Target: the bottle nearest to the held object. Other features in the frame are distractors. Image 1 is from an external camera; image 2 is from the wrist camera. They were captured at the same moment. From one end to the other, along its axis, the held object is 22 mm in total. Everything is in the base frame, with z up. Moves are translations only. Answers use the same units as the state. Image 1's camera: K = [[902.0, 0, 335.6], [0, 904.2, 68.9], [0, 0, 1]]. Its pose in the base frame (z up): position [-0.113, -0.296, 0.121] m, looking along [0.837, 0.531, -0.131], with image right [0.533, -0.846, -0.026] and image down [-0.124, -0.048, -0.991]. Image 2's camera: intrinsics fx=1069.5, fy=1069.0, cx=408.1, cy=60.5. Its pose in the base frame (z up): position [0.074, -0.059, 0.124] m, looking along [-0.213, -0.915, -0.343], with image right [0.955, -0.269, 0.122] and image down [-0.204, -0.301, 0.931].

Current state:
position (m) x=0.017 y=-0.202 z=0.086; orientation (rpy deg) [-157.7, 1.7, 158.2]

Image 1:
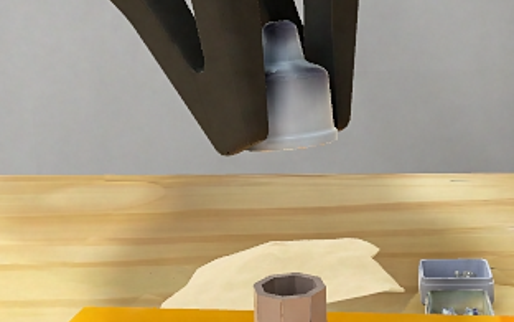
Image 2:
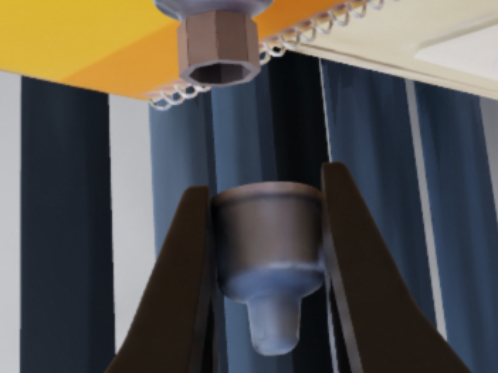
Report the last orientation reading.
[-157.7, 1.7, 158.2]
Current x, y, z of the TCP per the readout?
x=0.017 y=-0.202 z=0.086
